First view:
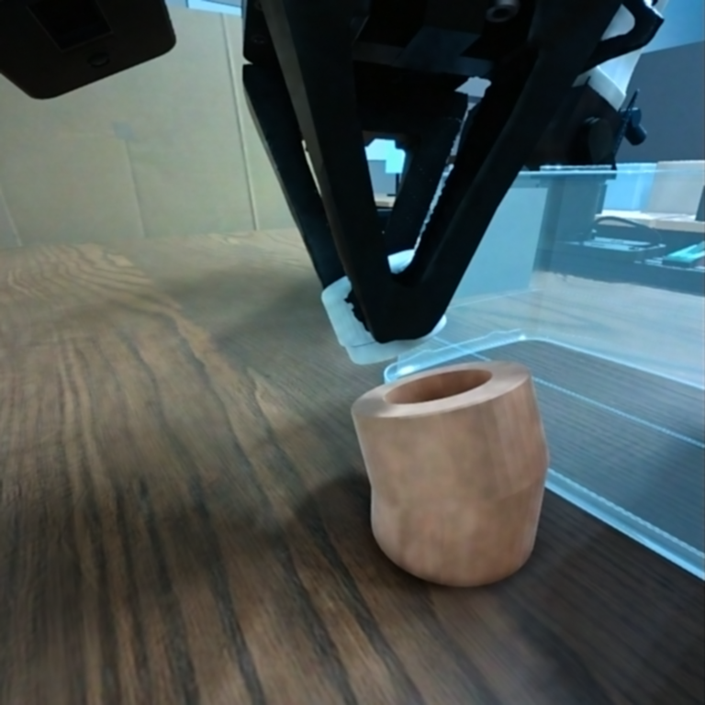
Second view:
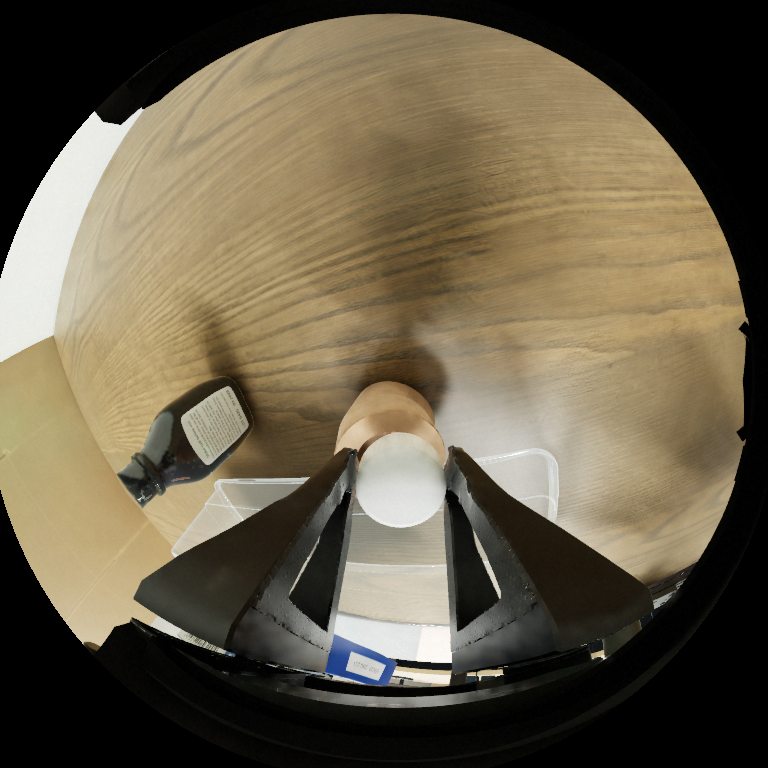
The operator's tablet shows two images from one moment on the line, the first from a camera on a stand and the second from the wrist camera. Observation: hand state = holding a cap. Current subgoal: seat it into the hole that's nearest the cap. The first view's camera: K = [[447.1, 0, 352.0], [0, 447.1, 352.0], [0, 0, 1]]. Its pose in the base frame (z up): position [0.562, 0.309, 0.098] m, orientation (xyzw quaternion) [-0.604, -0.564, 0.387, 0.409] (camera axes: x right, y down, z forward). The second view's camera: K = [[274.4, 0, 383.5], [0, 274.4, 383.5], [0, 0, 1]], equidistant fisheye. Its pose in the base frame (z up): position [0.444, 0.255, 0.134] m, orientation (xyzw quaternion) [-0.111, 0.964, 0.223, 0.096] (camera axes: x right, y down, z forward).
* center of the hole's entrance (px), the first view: (436, 385)
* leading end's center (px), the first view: (398, 339)
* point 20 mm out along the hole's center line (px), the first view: (419, 317)
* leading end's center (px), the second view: (400, 468)
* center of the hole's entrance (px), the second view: (390, 463)
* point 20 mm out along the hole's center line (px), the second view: (395, 489)
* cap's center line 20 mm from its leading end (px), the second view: (401, 489)
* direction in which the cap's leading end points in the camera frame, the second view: [0.04, -0.05, 1.00]
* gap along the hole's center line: 15.5 mm
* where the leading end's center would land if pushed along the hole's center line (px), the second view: (396, 449)
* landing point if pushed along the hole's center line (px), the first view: (411, 391)

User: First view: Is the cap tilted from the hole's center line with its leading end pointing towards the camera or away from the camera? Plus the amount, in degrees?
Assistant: away, 10°

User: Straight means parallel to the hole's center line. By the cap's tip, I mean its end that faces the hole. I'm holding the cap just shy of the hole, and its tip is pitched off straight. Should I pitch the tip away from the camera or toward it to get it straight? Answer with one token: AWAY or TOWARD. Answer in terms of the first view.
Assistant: TOWARD

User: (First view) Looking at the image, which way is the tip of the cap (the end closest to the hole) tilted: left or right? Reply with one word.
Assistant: right

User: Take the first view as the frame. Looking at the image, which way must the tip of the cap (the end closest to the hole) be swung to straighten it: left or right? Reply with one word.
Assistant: left

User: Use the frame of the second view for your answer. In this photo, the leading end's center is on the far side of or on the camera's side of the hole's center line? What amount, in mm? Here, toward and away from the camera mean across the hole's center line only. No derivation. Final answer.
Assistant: camera's side, 6.4 mm

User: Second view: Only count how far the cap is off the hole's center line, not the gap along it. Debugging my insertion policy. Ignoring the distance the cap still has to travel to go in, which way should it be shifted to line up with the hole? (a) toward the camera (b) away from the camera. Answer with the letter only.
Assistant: b
